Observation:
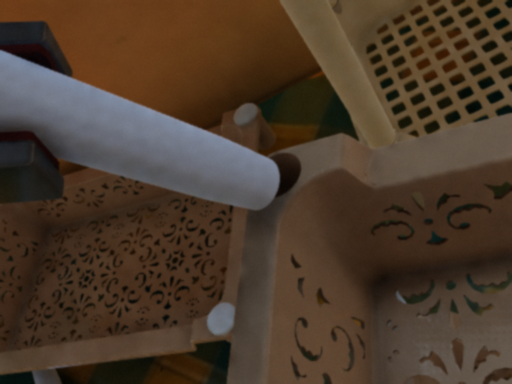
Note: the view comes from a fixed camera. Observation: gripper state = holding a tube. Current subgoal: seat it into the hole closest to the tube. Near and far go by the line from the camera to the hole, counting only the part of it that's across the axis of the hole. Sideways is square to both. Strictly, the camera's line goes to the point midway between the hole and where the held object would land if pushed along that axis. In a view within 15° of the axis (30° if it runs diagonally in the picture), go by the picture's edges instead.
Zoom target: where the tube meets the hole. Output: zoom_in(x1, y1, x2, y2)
zoom_in(20, 0, 330, 310)
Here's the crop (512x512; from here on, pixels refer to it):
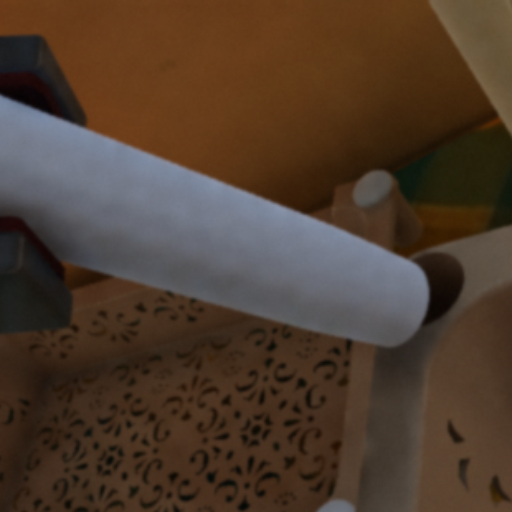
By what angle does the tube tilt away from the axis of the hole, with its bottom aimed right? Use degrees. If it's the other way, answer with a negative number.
22
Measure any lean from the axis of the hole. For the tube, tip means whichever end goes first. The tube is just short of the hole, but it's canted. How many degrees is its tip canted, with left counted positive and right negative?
-22°
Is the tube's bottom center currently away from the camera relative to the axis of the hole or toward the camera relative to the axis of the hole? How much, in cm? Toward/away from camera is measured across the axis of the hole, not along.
0.63 cm toward
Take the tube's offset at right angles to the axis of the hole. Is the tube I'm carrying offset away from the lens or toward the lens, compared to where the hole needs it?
It's offset toward the lens.
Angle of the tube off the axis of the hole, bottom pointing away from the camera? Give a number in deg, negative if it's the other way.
1
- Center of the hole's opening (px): (423, 289)
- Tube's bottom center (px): (398, 304)
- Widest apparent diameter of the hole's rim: 91 px
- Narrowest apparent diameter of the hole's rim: 63 px
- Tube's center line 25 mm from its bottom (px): (281, 265)
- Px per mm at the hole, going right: 5.5
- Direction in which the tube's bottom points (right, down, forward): [0.72, 0.23, 0.65]
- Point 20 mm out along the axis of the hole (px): (368, 224)
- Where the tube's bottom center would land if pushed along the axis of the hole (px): (418, 327)
